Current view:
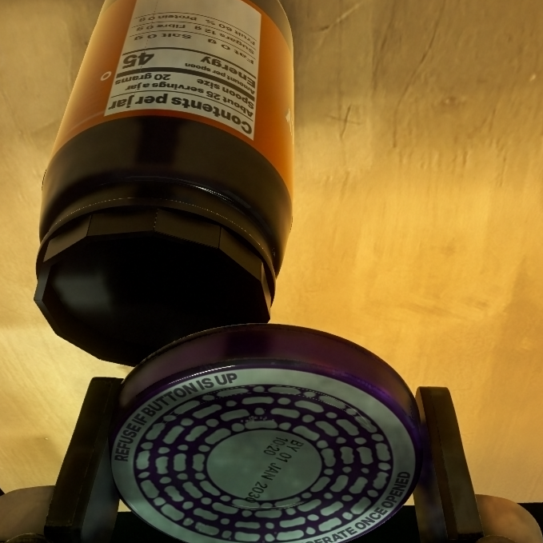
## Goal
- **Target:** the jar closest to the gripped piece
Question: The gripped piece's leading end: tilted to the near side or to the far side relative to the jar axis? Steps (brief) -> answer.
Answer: Leading end at [265, 434]
10 mm back along its center line: [264, 474]
If it were straight, that would be at [264, 479]
The difference has a component of 4.1 px to the near side
At about 2.11 px/mm, that's 4.1 / 2.11 = 1.9 mm
Its rear end leans asin(1.9 / 10) = 11° that way, so its leading end points to the far side
Answer: Far side

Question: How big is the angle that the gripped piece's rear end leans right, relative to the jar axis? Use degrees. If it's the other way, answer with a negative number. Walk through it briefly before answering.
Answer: Leading end at [265, 434]
10 mm back along its center line: [264, 474]
If it were straight, that would be at [264, 479]
The difference has a component of 0.9 px left
At about 4.82 px/mm, that's 0.9 / 4.82 = 0.2 mm
Its rear end leans asin(0.2 / 10) = 1° that way, so its leading end points right
Answer: -1

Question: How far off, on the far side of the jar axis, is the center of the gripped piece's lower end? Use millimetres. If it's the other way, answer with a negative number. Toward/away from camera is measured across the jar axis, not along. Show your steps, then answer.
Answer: Leading end at [265, 434], jar at [153, 309]
Gap along the axis ≈ 36.5 mm
Pushed straight on, it lands at [269, 300]
Its miss has a component of 19.0 px to the near side
Scale that way ≈ 2.36 px/mm
Offset = 19.0 / 2.36 = 8.1 mm
Answer: -8.1

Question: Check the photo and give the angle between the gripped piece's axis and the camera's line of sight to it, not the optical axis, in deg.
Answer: 52

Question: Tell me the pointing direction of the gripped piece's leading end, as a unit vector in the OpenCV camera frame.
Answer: [-0.01, -0.59, 0.81]

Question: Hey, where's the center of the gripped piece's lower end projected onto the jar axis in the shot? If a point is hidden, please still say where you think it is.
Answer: [132, 442]
